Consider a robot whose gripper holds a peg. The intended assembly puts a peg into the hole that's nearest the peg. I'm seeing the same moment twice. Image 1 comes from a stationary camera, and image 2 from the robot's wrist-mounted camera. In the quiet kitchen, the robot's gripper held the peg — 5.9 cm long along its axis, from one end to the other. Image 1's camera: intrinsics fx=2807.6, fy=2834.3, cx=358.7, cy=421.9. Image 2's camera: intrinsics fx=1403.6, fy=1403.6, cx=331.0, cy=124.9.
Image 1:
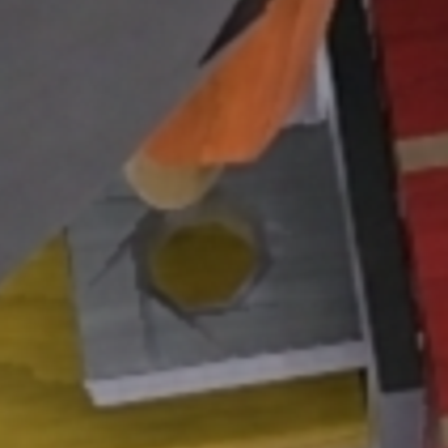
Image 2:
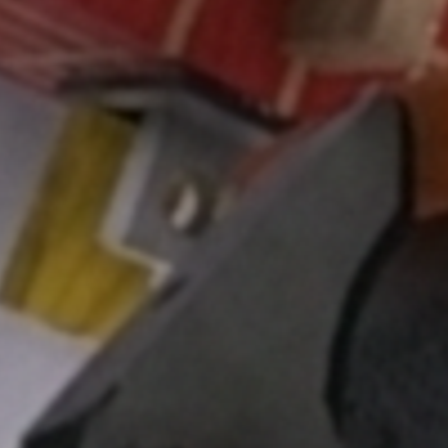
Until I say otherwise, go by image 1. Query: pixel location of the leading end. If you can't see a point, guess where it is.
[165, 188]

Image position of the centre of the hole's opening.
[199, 250]

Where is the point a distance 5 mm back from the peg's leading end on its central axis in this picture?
[173, 152]

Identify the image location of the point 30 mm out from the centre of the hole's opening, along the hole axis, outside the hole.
[167, 104]

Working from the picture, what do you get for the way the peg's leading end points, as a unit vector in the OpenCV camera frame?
[-0.16, 0.37, 0.91]

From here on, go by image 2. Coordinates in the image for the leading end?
[225, 216]

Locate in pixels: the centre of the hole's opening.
[192, 204]

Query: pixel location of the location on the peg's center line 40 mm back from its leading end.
[400, 153]

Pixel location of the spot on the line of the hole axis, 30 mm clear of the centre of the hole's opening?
[319, 218]

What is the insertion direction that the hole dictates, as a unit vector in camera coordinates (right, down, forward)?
[-0.58, -0.01, 0.82]

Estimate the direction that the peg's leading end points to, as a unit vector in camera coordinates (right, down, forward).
[-0.52, 0.22, 0.83]

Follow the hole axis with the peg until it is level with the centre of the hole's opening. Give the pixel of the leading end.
[182, 211]

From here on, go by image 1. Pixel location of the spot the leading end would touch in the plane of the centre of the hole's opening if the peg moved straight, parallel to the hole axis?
[177, 237]

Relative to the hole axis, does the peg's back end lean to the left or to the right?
Right

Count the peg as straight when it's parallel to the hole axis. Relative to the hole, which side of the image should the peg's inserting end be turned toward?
Right

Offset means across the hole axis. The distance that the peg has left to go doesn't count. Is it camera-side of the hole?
No.

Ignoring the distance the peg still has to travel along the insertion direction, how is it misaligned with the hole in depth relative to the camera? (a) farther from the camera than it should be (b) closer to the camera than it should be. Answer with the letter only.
a

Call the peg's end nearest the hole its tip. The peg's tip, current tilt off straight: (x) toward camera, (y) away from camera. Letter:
x

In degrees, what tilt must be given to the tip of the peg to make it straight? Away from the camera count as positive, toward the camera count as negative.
+7°

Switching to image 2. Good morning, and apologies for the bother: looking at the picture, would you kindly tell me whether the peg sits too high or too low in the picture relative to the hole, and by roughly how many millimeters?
Too low, by 1.0 mm

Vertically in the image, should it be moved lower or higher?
Higher
